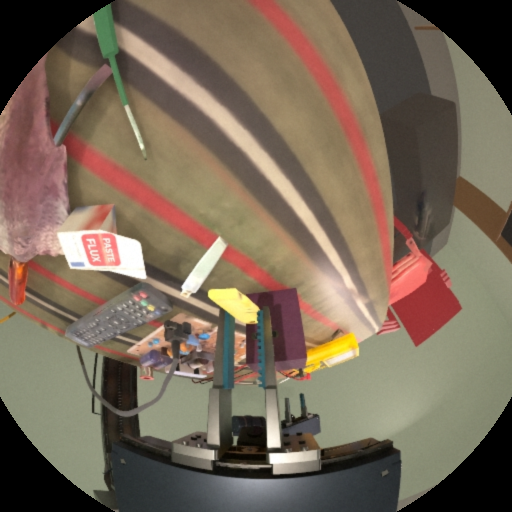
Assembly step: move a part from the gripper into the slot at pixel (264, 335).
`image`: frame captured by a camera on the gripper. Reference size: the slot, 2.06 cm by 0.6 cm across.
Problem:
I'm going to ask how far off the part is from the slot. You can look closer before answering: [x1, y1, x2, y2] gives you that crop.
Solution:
[210, 250, 310, 350]
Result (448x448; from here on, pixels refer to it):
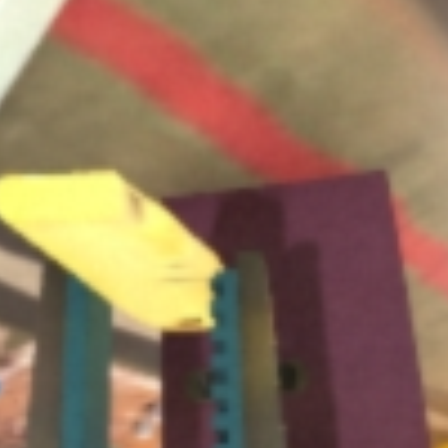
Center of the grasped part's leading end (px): (201, 319)
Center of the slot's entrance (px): (246, 381)
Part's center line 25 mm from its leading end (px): (178, 298)
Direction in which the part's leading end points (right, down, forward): [0.15, 0.44, 0.88]
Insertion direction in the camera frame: [0.17, 0.68, 0.71]
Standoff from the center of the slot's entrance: 19.9 mm
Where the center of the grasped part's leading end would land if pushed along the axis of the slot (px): (218, 358)

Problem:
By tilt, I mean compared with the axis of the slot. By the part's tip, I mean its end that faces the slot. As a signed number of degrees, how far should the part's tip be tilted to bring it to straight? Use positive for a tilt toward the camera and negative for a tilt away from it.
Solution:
+16.4°

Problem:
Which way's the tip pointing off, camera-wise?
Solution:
Away from the camera.

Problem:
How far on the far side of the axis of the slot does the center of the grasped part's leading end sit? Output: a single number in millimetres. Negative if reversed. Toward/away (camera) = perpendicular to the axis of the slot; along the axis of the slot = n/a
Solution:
7.2

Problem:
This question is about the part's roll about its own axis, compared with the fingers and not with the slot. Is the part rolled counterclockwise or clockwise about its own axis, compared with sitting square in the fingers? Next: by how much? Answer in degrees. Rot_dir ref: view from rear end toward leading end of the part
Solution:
1.1° counterclockwise
